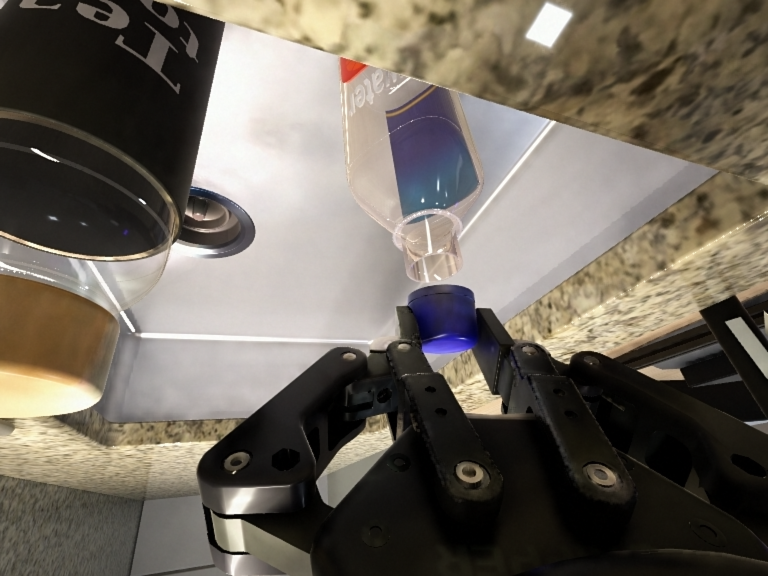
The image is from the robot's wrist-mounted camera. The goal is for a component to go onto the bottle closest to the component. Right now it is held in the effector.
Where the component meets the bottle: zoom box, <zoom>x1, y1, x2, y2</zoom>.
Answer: <zoom>370, 220, 510, 360</zoom>
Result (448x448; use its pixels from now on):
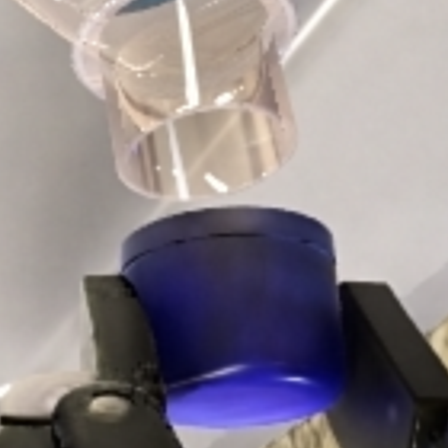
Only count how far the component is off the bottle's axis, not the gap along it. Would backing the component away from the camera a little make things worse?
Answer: Yes
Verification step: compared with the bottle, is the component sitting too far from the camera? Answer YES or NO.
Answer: YES
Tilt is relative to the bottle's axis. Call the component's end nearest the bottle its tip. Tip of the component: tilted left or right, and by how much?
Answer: Right by 7°
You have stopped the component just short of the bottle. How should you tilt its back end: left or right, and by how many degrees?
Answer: Right, 7°
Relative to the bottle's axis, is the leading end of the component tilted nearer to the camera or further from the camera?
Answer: Nearer
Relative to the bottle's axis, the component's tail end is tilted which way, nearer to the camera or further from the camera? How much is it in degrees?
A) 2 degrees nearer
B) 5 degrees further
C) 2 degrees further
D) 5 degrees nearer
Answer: B
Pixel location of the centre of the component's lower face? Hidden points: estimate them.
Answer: (224, 247)
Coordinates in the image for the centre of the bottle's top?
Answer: (207, 154)
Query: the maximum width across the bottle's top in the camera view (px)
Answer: 183
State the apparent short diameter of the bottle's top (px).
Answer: 95
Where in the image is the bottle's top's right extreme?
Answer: (299, 134)
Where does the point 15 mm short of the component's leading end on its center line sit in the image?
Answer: (232, 348)
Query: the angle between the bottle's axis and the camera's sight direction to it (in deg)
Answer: 59
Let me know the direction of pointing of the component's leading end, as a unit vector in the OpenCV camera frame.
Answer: [-0.01, -0.92, 0.40]
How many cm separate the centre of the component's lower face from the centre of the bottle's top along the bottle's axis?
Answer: 0.82 cm
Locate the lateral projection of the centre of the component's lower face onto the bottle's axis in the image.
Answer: (217, 204)
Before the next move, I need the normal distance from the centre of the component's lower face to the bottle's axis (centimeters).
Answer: 1.29
